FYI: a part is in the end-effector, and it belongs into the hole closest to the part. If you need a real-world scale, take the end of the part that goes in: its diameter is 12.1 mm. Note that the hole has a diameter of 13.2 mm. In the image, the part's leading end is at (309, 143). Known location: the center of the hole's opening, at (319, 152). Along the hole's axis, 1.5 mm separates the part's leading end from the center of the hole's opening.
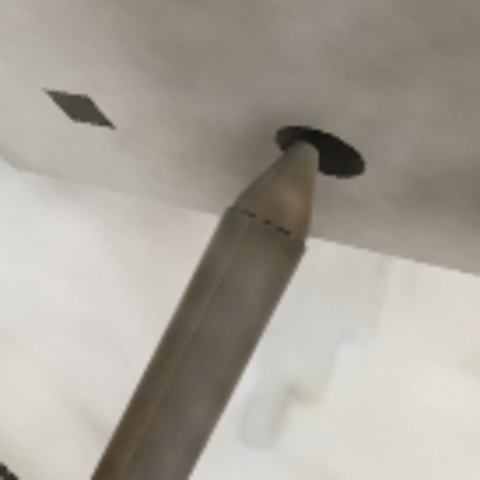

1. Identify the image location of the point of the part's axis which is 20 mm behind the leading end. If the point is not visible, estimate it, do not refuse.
(240, 279)
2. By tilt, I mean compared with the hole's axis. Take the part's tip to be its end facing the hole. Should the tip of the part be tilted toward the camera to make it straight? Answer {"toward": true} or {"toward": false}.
{"toward": false}
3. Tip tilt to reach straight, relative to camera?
14° away from the camera.
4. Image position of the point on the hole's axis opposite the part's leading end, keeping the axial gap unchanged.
(315, 162)
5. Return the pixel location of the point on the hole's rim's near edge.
(328, 133)
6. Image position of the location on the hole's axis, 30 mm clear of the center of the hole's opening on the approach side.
(236, 350)
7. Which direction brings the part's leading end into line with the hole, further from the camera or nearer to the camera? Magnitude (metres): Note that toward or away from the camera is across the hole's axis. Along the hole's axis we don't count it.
0.0050 m further
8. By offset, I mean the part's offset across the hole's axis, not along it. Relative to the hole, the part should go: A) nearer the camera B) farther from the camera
B
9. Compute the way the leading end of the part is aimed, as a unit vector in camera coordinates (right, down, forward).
[0.45, -0.89, -0.07]
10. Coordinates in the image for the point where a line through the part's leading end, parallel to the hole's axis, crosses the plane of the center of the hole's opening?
(313, 133)
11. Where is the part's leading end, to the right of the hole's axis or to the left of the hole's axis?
left
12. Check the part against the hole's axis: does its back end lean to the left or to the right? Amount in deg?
4° left
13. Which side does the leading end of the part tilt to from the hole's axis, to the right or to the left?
right
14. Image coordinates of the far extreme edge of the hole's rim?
(312, 170)
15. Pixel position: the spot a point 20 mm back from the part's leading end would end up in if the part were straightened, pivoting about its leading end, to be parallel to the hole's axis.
(252, 278)
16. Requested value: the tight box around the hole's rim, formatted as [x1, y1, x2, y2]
[274, 125, 365, 177]
